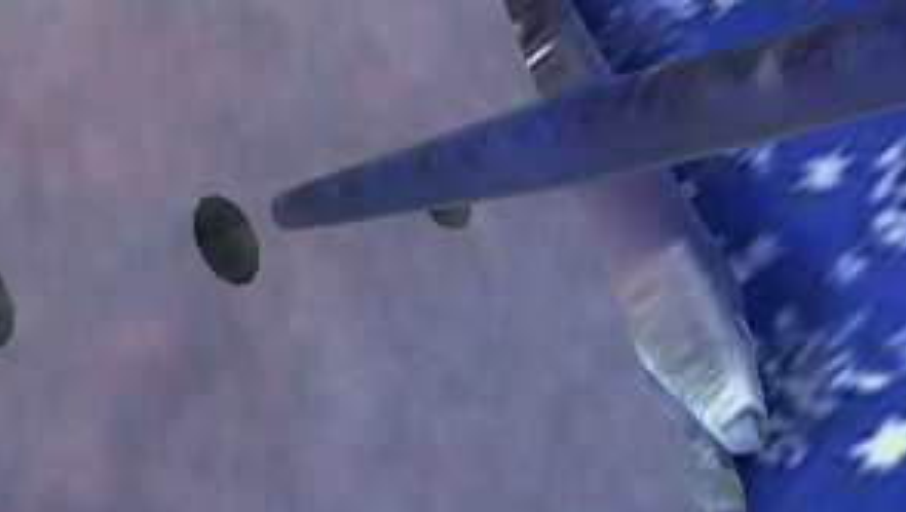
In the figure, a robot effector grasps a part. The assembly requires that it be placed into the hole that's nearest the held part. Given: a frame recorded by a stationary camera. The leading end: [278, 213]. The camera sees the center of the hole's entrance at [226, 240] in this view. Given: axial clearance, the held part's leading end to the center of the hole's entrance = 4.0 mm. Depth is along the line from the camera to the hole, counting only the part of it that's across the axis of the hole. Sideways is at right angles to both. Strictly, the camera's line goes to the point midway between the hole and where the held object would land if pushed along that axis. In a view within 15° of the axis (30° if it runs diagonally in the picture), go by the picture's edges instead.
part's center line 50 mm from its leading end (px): [818, 73]
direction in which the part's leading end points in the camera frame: [-0.63, 0.01, 0.77]
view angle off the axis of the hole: 53 deg
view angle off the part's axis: 30 deg
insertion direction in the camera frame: [-0.83, 0.25, 0.49]
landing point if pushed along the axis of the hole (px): [224, 237]

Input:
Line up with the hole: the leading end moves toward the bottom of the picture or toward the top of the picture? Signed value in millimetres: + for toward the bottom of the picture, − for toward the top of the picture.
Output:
0.2

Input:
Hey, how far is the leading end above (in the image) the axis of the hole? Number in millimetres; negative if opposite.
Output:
0.2

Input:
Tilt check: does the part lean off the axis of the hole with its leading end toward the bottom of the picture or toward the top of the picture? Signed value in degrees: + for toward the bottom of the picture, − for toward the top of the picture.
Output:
-5

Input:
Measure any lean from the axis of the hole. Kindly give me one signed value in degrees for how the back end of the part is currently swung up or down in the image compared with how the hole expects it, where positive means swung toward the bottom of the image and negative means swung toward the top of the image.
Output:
+5°

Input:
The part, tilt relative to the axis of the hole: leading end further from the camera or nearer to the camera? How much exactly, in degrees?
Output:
further, 24 deg

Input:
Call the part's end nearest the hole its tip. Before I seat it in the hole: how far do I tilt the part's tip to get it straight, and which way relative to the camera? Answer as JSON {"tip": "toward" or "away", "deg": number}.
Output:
{"tip": "toward", "deg": 24}
